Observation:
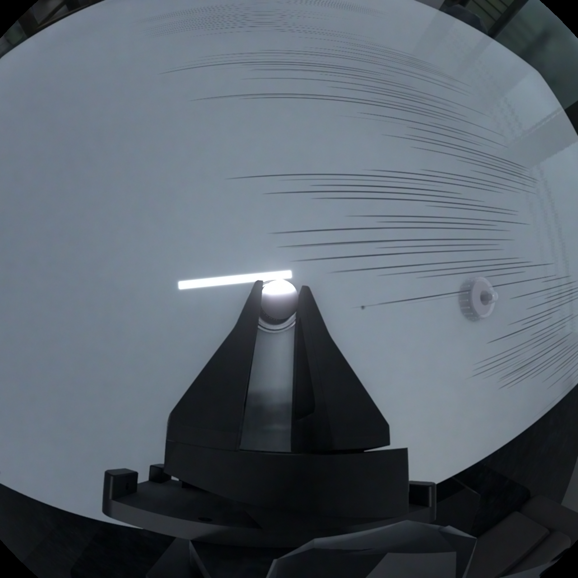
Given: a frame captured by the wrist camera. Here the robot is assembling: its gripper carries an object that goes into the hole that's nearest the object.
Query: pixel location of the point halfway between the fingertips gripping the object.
(281, 289)

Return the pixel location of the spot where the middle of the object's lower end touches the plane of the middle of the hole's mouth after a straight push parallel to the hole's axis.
(278, 300)

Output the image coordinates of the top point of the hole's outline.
(275, 282)

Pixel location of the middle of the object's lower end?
(279, 300)

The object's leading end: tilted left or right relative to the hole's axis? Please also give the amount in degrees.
Hard to tell from this view: probably between 20 deg left and 17 deg right. A closer look or another angle would help.

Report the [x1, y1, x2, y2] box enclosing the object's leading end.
[259, 280, 298, 320]

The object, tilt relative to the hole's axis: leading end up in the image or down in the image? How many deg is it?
Hard to tell from this view: somewhere between 8 deg up and 30 deg down. A closer look or another angle would help.

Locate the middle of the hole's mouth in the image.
(275, 304)

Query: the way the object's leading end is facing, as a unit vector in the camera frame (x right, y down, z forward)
[-0.13, 0.12, 0.98]

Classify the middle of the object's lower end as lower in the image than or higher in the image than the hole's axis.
higher

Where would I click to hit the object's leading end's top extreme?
(279, 280)
